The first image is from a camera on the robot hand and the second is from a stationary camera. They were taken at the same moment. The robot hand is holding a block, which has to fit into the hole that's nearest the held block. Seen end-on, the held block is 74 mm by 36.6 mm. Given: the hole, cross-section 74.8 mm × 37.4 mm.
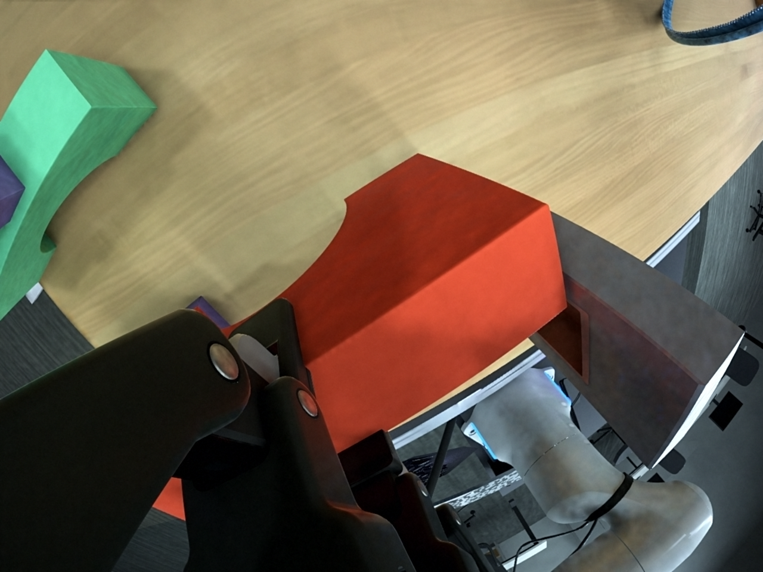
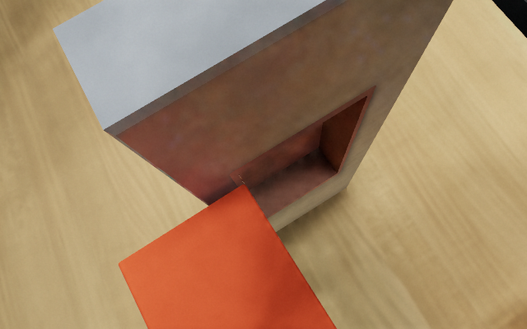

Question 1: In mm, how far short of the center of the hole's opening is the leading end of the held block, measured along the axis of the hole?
2.2 mm

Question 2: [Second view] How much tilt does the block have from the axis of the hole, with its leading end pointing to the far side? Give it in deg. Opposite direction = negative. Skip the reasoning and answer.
+1

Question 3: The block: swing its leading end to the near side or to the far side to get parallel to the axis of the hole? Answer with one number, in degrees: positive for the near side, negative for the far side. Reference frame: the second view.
+1

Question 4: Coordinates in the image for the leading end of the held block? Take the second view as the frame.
(215, 237)

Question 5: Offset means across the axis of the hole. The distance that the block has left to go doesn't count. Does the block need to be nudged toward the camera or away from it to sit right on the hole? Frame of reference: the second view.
Toward it

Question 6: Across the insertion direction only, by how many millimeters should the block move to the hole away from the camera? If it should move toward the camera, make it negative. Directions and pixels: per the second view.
-3.6 mm

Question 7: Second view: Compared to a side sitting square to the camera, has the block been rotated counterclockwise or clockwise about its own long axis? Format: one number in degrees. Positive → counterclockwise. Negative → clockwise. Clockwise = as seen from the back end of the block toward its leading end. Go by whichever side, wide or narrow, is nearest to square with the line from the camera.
+8

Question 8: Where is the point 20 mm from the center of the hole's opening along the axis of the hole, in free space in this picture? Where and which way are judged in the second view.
(336, 223)

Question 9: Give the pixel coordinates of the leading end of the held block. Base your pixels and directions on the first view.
(484, 215)

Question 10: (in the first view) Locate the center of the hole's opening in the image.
(518, 291)

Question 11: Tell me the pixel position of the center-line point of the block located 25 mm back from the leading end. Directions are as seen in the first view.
(423, 255)

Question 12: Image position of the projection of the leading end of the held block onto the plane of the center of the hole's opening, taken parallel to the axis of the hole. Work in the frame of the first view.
(489, 212)

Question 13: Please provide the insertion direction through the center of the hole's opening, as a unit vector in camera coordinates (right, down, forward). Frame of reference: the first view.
[0.84, -0.54, -0.01]

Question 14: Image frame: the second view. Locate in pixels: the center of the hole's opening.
(302, 173)

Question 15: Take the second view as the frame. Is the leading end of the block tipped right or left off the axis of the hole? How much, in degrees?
Left, 1°

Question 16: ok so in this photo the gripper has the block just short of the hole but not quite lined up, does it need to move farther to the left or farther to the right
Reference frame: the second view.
farther to the right

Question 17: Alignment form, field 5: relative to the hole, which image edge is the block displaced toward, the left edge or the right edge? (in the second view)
Left edge

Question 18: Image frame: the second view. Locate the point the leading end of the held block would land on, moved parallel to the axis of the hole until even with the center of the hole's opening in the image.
(212, 232)

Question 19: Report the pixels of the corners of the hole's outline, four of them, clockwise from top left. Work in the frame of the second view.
(238, 174), (367, 95), (337, 173), (265, 218)
